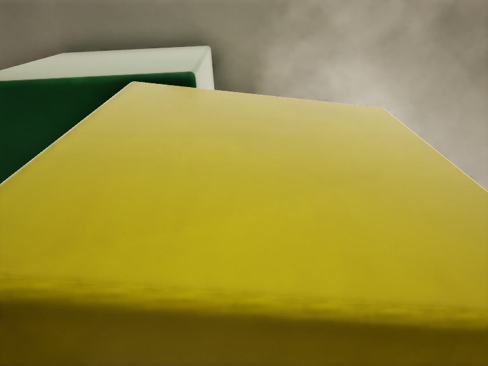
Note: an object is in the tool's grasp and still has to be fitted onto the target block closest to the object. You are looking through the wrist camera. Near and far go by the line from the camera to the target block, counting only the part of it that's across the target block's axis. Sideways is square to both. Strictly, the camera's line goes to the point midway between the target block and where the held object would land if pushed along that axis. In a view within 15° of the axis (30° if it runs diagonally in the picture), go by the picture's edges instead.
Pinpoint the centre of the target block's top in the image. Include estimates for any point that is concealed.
(101, 186)
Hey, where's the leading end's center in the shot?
(246, 200)
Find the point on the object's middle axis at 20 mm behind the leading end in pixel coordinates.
(247, 263)
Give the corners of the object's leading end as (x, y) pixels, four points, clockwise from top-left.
(129, 79), (385, 106), (326, 284), (142, 270)
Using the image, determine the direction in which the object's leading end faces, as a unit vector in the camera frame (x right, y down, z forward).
[0.00, -0.50, 0.87]
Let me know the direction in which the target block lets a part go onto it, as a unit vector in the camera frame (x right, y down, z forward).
[-0.02, -0.48, 0.88]
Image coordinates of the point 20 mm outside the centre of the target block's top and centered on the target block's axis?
(61, 241)
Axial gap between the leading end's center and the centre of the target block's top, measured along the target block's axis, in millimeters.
3.8 mm
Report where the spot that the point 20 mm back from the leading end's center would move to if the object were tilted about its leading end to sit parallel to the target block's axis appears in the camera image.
(249, 261)
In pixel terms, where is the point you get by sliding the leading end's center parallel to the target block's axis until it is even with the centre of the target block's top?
(245, 192)
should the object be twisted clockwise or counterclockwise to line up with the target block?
counterclockwise
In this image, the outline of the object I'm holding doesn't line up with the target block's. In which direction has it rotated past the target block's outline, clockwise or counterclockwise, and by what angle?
Clockwise, 9°.
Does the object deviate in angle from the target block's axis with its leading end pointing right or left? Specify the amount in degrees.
1° right
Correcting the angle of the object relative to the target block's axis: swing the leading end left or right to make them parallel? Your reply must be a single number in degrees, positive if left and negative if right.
1
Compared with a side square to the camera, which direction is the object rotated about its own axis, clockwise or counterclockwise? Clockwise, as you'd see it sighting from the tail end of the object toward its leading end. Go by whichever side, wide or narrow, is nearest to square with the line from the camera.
Clockwise
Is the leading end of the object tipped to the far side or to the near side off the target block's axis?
Near side
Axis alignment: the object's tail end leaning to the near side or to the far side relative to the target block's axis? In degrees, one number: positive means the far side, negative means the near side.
2
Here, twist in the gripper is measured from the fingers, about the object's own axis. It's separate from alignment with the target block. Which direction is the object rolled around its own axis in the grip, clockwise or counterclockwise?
Clockwise
